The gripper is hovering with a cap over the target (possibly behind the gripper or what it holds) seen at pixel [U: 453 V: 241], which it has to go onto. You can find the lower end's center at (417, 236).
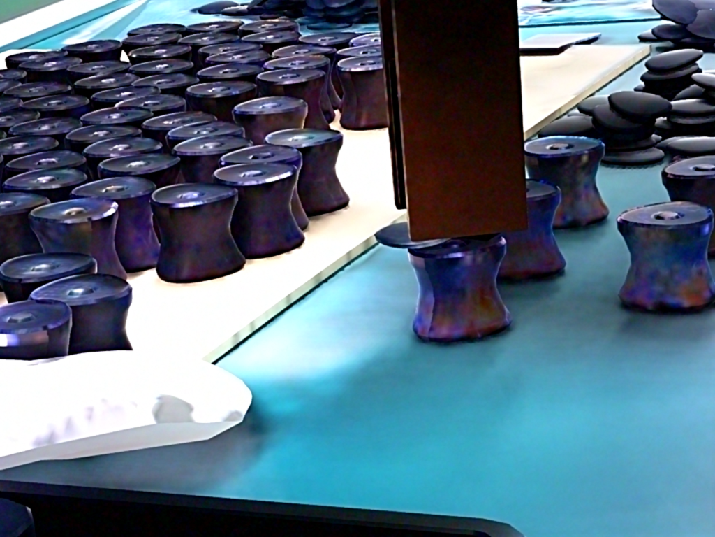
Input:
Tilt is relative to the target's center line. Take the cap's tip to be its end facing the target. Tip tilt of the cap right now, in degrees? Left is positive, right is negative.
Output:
-1.7°
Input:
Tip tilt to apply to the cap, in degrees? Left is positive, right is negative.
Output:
+1.7°
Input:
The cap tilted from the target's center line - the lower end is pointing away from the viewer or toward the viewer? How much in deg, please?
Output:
Away, 0.1°
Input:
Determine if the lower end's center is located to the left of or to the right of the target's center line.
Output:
Left
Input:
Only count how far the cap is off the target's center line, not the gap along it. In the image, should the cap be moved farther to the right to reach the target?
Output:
Yes
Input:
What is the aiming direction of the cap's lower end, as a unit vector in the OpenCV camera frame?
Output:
[0.11, 0.96, 0.27]
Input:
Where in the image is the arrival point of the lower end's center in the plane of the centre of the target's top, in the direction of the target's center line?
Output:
(417, 244)
